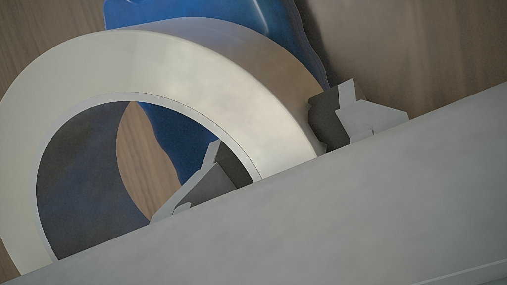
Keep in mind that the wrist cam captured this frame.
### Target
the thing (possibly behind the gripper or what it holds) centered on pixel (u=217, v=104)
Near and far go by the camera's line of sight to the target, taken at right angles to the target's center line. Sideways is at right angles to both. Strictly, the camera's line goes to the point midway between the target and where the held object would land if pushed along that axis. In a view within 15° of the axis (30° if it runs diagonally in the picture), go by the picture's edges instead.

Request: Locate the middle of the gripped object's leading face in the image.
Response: [202, 165]

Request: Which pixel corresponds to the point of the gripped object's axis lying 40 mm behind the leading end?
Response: [158, 209]

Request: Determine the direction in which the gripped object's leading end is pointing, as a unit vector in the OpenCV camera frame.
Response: [0.25, -0.32, 0.91]

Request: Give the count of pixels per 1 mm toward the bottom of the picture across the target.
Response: 2.3

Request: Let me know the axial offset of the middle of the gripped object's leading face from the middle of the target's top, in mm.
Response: 21.5 mm

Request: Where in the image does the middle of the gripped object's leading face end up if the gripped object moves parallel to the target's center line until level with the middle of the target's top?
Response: [226, 146]

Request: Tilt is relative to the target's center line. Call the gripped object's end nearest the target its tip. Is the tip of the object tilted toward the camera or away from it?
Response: away

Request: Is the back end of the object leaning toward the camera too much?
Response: Yes
